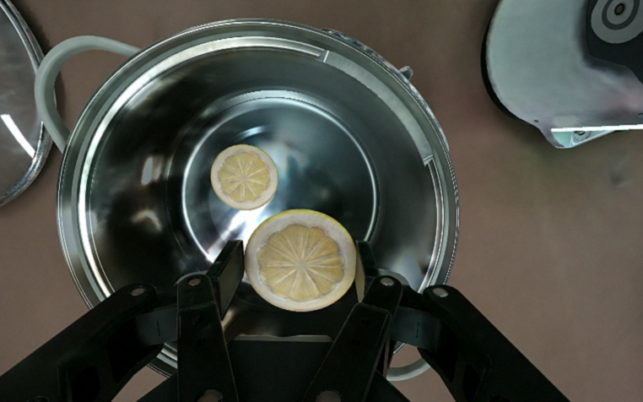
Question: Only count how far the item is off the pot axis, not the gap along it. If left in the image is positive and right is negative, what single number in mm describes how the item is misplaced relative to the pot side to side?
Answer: -24 mm
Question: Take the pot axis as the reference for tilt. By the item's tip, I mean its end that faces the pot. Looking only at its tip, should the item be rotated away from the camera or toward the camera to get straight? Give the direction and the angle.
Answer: Away from the camera, 5°
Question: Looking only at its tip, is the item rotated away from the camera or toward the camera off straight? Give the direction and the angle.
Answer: Toward the camera, 5°
